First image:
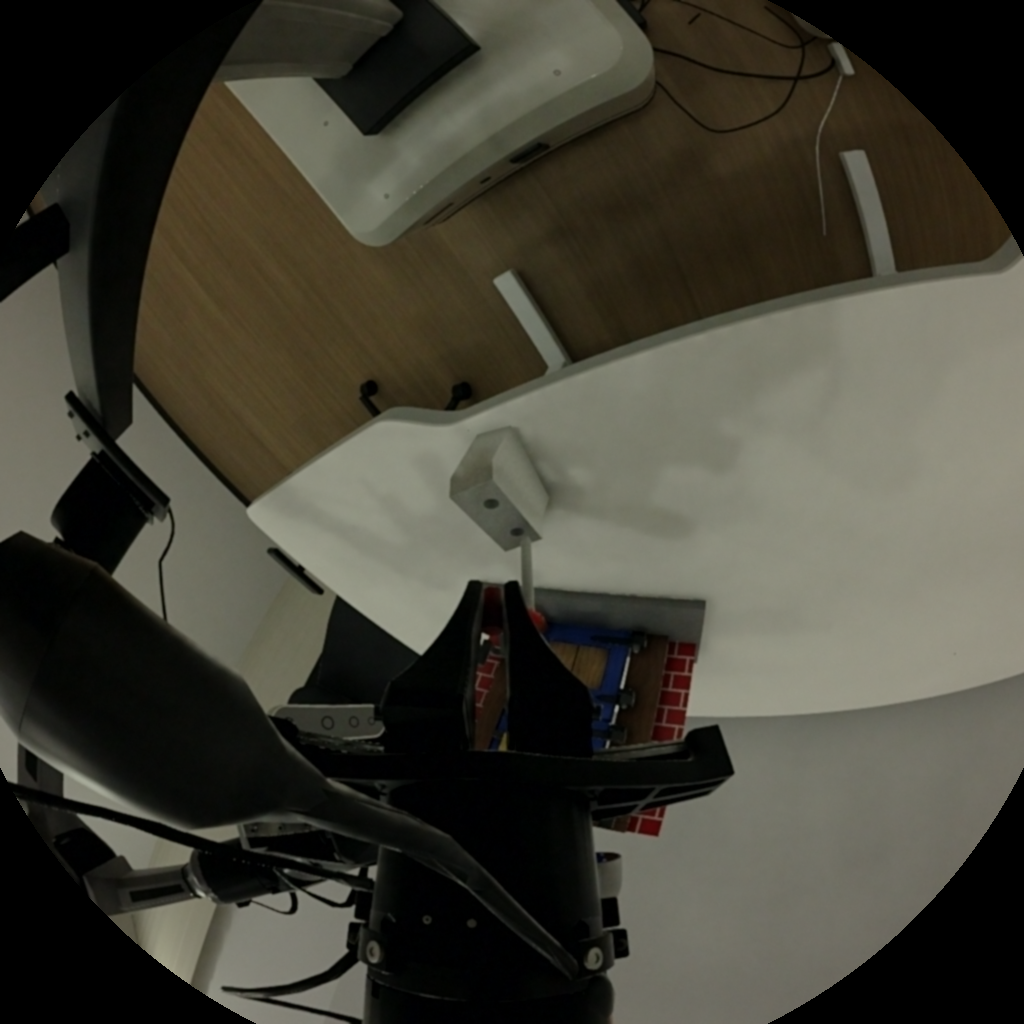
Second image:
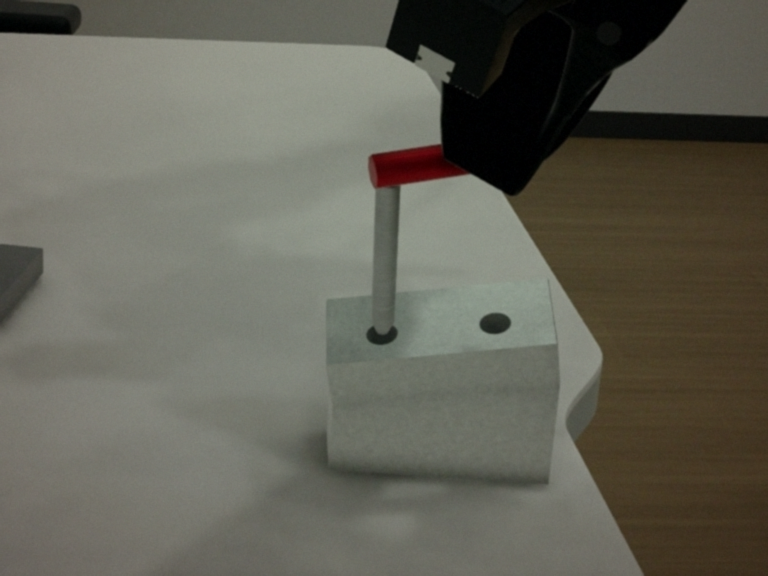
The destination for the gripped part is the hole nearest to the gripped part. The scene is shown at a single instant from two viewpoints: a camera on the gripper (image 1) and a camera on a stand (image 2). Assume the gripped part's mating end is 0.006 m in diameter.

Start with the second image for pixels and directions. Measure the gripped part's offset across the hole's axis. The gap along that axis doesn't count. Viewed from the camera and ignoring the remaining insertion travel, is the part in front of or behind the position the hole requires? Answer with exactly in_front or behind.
in_front

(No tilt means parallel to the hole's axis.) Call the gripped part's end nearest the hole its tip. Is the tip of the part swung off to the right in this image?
No.

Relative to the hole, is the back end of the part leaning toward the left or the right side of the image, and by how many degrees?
Toward the right side, 8 degrees

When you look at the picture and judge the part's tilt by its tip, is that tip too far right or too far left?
The tip is too far left.
